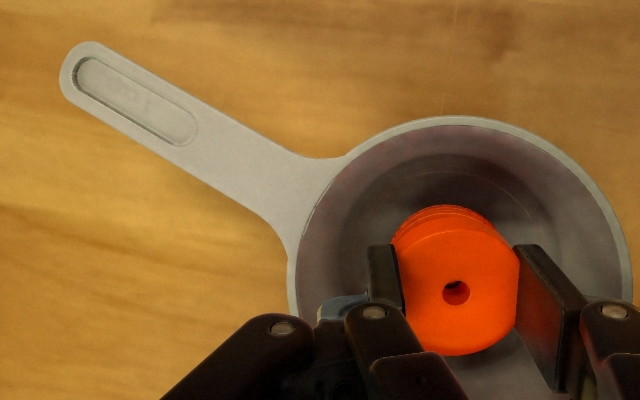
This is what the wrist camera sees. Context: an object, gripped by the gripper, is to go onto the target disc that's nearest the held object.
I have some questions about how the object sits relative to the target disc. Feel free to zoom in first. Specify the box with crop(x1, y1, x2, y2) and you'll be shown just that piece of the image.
crop(330, 150, 560, 380)
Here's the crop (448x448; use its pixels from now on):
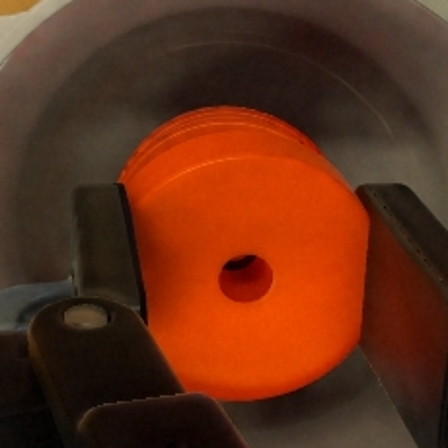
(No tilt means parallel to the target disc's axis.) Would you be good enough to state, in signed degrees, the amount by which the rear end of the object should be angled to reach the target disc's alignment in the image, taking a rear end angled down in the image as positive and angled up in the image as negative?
-18°
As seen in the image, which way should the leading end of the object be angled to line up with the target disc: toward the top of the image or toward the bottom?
bottom
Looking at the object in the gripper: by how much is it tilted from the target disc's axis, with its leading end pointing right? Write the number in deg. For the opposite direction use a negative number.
-8
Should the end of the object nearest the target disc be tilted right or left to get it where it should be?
right
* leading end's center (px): x=232, y=250
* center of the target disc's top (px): x=229, y=241
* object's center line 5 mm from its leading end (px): x=238, y=266
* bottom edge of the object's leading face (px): x=225, y=365
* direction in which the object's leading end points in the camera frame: [0.04, -0.32, 0.95]
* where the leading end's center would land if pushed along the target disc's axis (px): x=230, y=241
